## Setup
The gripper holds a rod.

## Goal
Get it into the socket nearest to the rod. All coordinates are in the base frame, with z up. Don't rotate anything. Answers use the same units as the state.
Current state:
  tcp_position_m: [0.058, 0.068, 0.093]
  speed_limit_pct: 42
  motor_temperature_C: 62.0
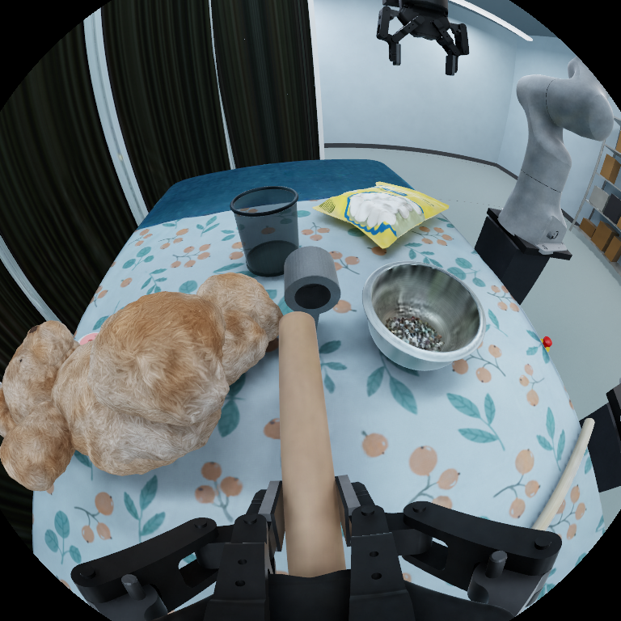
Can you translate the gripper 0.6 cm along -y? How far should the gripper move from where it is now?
[0.000, -0.006, 0.000]
